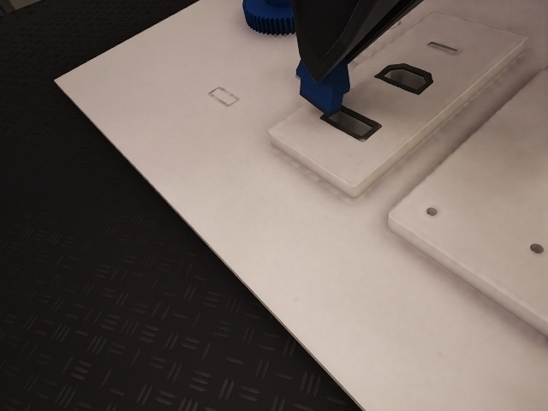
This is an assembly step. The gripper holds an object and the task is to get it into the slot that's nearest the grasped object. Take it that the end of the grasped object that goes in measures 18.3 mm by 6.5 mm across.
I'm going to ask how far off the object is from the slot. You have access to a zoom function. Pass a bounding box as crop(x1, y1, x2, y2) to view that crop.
crop(250, 20, 410, 180)
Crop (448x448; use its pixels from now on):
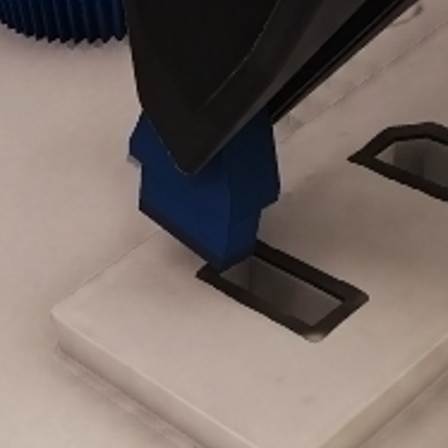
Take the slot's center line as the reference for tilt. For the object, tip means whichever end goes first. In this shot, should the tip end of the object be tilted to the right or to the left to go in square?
It should be tilted to the right.
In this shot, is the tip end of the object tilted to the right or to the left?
It's tilted to the left.
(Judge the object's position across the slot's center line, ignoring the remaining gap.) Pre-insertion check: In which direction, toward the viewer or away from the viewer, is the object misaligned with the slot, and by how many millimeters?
Away from the viewer, 5.2 mm
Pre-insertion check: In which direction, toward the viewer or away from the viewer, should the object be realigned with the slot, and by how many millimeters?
Toward the viewer, 5.2 mm
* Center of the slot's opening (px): (279, 285)
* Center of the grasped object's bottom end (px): (194, 231)
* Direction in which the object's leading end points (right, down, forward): [0.00, 0.59, 0.81]
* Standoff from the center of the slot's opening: 7.4 mm
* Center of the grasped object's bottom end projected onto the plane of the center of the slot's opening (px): (198, 271)
